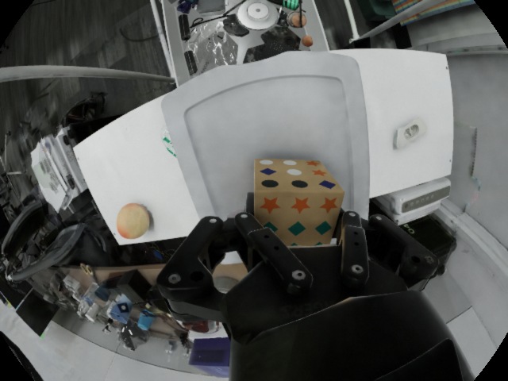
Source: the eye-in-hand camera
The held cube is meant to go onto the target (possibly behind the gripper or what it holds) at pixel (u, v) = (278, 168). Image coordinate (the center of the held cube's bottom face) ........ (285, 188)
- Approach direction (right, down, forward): [0.04, -0.41, 0.91]
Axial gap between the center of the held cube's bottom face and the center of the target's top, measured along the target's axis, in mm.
Can't tell exactly from this far: roughly 0 to 14 mm. A closer look would help.
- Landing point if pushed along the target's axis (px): (285, 186)
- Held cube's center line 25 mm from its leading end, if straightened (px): (288, 201)
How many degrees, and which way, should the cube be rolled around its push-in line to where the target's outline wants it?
14° counterclockwise.
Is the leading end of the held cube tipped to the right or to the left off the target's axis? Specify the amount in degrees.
1° left
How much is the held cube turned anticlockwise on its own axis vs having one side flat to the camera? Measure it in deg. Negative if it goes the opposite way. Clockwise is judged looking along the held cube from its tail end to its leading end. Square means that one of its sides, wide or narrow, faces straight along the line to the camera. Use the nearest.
-20
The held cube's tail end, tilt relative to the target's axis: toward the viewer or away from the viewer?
Away
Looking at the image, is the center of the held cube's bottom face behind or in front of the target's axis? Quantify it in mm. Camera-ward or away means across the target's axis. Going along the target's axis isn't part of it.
19.5 mm behind
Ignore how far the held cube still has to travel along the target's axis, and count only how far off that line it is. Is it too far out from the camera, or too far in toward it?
Too far out from the camera, 19.5 mm.
